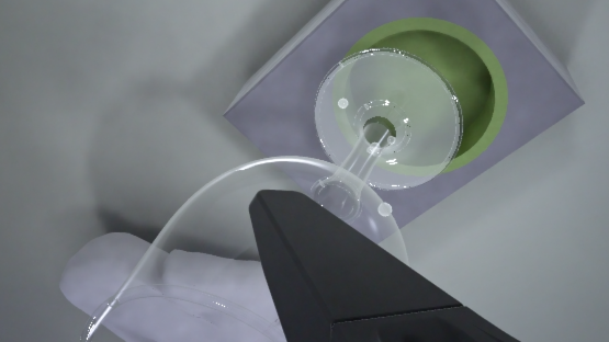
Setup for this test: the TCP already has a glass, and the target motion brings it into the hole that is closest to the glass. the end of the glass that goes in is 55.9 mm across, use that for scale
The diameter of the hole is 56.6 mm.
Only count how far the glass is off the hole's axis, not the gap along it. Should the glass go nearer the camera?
Yes

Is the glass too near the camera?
No

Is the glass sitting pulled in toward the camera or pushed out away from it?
Pushed out away from the camera, 4 mm.

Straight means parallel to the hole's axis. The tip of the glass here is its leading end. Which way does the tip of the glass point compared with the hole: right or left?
Right

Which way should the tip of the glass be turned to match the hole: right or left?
Left

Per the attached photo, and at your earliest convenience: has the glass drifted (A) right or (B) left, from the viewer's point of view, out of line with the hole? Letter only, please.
B

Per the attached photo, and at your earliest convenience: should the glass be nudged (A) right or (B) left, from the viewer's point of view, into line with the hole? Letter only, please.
A

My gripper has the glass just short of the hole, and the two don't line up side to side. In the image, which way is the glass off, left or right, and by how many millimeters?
Left, 11 mm

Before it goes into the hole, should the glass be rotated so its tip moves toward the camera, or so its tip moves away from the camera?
It should be rotated so its tip moves toward the camera.

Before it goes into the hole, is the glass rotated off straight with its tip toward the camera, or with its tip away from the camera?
It's rotated with its tip away from the camera.

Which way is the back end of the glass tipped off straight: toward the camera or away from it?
The back end is tipped toward the camera.
